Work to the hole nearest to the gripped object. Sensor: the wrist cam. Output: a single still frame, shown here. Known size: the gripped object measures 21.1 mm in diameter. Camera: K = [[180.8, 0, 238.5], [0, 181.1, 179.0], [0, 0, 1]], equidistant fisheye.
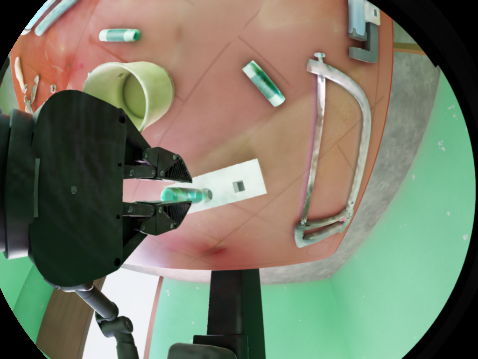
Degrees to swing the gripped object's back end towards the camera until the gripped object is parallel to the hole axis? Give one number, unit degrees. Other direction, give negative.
-1
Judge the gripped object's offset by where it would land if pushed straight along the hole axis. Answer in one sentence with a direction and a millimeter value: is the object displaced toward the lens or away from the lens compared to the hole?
It is displaced 4 mm away from the lens.
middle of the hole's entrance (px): (205, 195)
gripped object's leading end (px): (201, 196)
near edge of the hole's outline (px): (212, 194)
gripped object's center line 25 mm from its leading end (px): (194, 196)
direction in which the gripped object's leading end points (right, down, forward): [0.16, 0.07, 0.99]
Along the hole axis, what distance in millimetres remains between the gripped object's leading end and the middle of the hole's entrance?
Hard to tell from this far: about 0 to 23 mm. A closer look would help.
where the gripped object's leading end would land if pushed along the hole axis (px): (203, 195)
